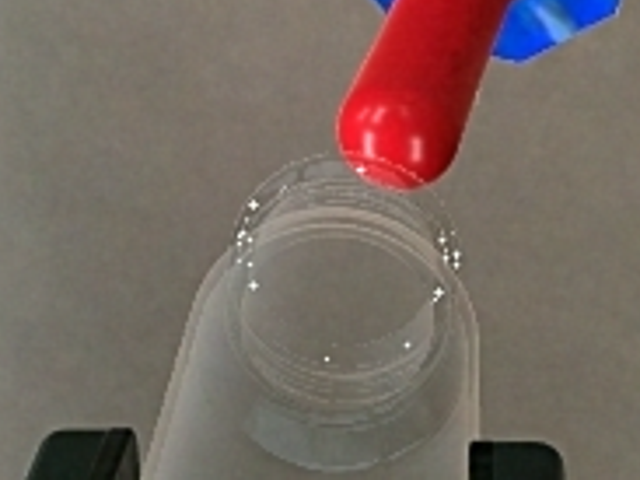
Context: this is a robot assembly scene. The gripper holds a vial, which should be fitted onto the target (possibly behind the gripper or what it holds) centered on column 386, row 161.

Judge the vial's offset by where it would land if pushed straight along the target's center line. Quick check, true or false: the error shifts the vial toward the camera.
False
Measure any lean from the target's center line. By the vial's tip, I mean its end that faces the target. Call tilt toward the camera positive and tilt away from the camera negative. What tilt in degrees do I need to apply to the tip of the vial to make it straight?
+20°
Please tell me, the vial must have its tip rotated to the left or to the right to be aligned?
To the right.
